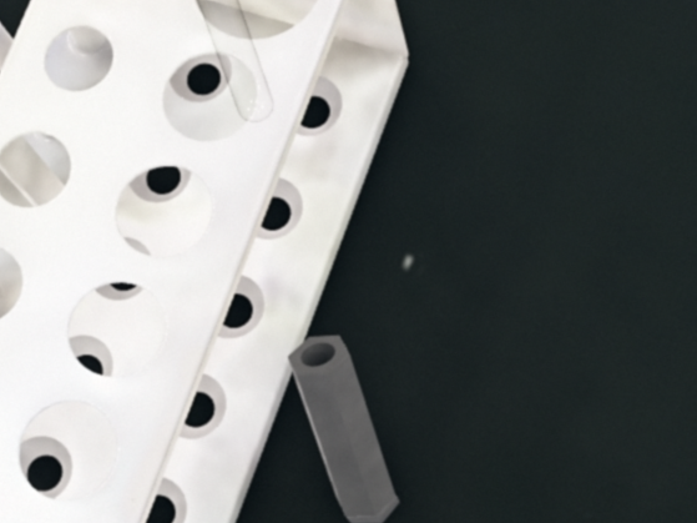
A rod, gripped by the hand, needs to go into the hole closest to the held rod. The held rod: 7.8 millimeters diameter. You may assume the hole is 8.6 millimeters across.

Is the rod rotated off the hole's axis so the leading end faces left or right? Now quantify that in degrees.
right, 1 degree
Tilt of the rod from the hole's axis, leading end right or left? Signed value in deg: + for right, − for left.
+1
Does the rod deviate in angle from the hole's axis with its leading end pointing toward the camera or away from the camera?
away
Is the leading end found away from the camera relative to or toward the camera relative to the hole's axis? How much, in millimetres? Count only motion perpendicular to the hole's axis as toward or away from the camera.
toward, 6.0 mm
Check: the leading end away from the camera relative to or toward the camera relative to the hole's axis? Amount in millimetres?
toward, 6.0 mm
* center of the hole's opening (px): (317, 354)
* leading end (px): (259, 116)
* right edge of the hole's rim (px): (335, 348)
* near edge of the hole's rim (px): (321, 365)
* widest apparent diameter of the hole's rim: 36 px
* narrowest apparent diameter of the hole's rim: 22 px
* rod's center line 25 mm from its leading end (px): (225, 22)
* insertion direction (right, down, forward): [0.23, 0.77, 0.59]
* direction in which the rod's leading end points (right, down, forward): [0.23, 0.70, 0.67]
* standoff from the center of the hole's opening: 70.5 mm
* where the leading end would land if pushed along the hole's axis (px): (340, 363)
